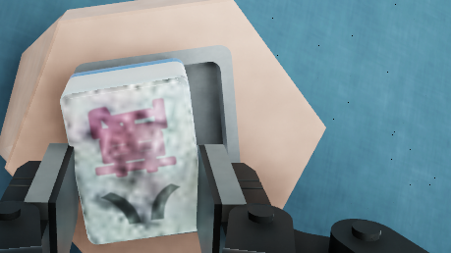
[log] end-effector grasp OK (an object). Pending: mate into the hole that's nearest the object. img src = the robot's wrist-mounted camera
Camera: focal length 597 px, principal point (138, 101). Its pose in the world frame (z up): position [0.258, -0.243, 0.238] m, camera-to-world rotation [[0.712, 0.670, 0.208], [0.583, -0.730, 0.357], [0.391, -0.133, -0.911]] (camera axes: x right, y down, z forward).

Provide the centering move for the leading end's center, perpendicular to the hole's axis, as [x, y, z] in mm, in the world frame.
[8.8, 1.8, 1.2]
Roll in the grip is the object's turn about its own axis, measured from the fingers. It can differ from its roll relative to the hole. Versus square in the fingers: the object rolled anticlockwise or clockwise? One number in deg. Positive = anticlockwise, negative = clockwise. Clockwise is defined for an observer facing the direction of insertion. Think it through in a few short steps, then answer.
Across its leading end, its midline runs from (81, 144) to (192, 128)
Square in the fingers, that would run from (80, 135) to (192, 136)
So it's rolled about 9° anticlockwise
Answer: 9
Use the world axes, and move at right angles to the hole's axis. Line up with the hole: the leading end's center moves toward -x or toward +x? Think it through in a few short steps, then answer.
Move to the right ≈ 7.7 mm, along [0.69, 0.60, 0.41]
Move further from the camera ≈ 4.9 mm, along [0.73, -0.57, -0.39]
x: 7.7 × 0.69 + 4.9 × 0.73 = 8.9 mm
Answer: +x
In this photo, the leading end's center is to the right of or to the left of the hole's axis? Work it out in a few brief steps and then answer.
Leading end at (136, 136), hole at (163, 148)
Gap along the axis ≈ 2.0 mm
Pushed straight in, it lands at (136, 133)
Its miss has a component of 26.0 px to the left
Scale that way ≈ 3.4 px/mm
Offset = 26.0 / 3.4 = 7.6 mm
Answer: Left
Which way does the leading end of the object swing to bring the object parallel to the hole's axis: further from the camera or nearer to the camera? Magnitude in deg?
1° nearer
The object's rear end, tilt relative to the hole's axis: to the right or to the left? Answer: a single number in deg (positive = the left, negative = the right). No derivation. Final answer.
0
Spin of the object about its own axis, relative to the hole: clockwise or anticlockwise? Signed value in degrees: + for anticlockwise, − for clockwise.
1
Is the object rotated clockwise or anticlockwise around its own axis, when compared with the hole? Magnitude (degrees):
1° anticlockwise
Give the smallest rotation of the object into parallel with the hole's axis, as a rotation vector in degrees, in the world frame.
[0, 0, 0]
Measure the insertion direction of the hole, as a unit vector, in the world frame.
[0.00, 0.57, -0.82]
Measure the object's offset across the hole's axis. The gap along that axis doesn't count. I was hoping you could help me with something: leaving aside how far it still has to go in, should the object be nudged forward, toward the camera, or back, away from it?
back
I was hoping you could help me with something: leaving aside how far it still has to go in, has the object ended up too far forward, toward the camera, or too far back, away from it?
forward
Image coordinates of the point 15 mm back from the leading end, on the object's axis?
(136, 156)
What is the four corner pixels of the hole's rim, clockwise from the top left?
(86, 77), (219, 60), (234, 214), (111, 229)
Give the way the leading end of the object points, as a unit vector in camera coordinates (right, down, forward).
[0.01, -0.29, 0.96]
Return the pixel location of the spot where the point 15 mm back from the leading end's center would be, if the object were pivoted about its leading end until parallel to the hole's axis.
(136, 156)
